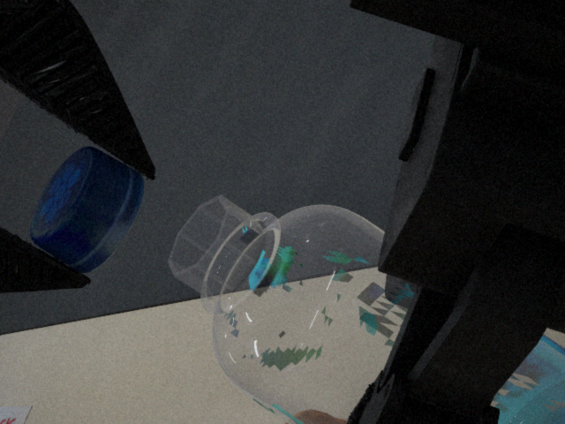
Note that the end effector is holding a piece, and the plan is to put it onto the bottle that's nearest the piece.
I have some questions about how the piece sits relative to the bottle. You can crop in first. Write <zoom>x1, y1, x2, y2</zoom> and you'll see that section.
<zoom>0, 110, 250, 360</zoom>
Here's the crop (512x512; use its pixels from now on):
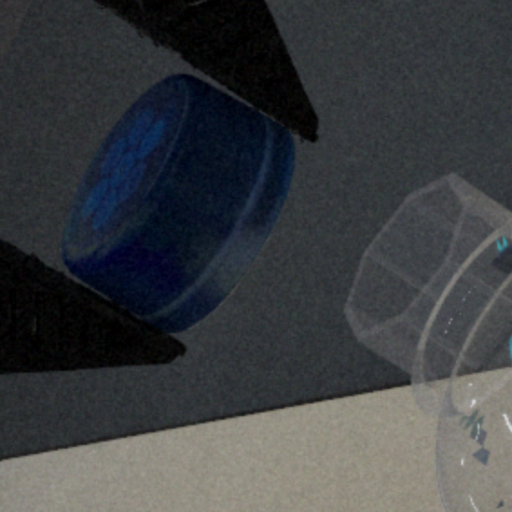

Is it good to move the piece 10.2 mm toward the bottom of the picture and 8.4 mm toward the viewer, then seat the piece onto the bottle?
Not yet. That move goes the wrong way. Tilt the piece's tail end 2° toward the top of the picture, pivoting on its leading end. Shift the piece 10.2 mm toward the top of the picture and 8.4 mm toward the viewer. Then push it straight on.
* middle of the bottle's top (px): (405, 255)
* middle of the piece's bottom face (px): (226, 230)
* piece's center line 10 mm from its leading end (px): (164, 193)
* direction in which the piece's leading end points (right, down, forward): [0.77, 0.49, 0.42]
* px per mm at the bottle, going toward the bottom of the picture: 7.6
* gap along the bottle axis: 19.8 mm
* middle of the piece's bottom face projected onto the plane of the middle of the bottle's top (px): (342, 306)
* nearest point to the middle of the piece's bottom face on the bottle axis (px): (289, 178)
